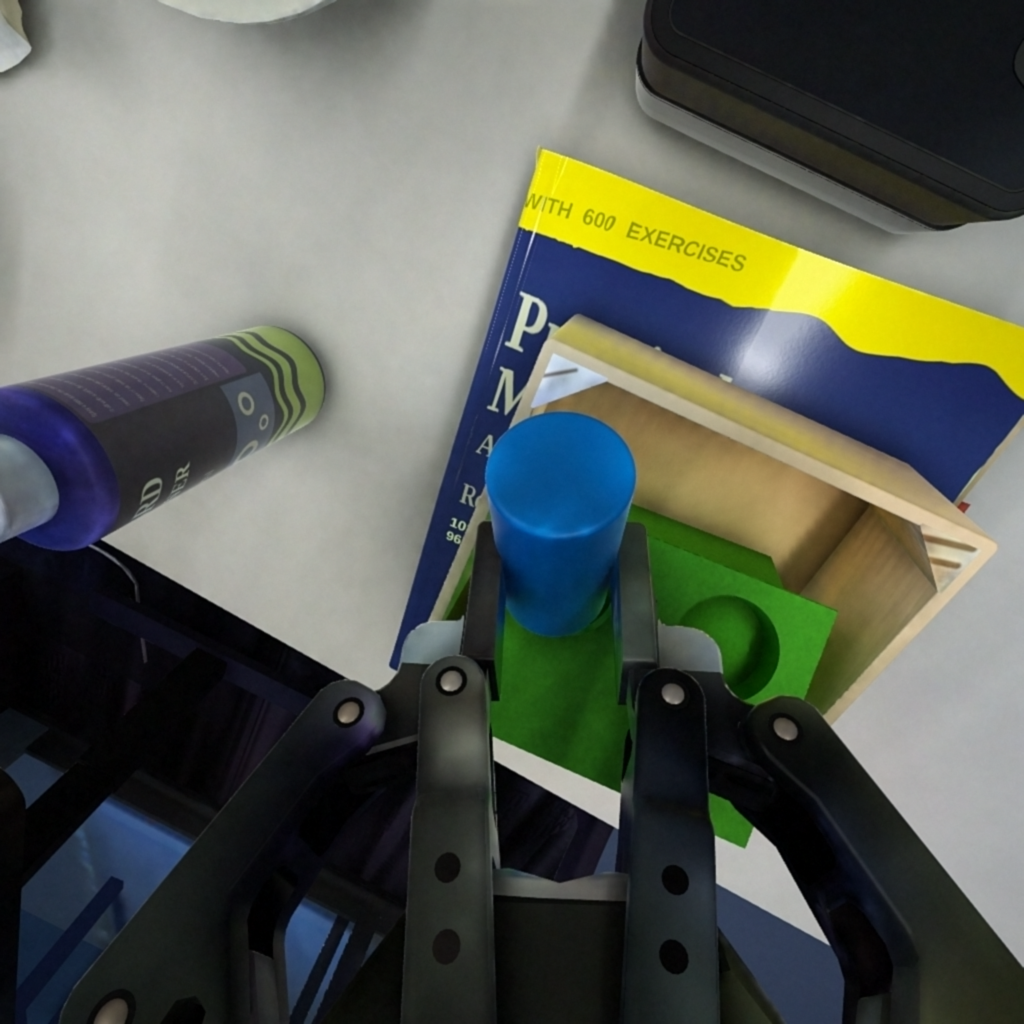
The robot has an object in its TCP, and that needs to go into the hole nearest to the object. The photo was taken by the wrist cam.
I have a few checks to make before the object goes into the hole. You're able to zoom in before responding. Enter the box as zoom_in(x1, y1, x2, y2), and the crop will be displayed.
zoom_in(350, 450, 740, 840)
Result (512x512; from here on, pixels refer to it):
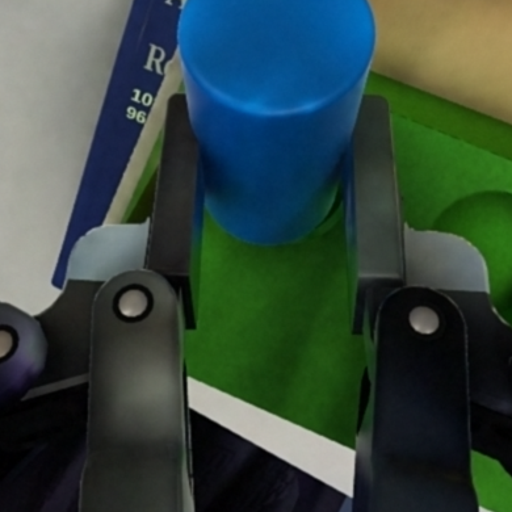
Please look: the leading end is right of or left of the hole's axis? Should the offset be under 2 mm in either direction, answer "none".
Left
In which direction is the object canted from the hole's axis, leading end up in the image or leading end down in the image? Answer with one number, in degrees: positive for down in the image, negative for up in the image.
+26
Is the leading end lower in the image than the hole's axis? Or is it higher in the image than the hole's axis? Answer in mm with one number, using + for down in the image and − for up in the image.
+0.5
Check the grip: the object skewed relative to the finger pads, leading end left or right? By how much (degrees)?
0 deg
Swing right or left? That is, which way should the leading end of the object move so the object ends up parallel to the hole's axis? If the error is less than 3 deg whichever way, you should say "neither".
neither
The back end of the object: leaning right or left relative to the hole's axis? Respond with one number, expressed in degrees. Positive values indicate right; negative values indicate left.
+1
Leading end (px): (268, 179)
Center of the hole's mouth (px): (286, 175)
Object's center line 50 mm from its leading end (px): (273, 56)
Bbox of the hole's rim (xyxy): [219, 107, 354, 244]
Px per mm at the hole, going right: 4.5
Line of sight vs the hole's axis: 4 deg
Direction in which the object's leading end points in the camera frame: [0.05, 0.49, 0.87]
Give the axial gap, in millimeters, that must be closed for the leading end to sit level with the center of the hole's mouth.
Unclear from nearly end-on: about 3 to 22 mm. A side view would settle it.
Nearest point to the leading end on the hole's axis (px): (287, 177)
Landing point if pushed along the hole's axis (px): (268, 177)
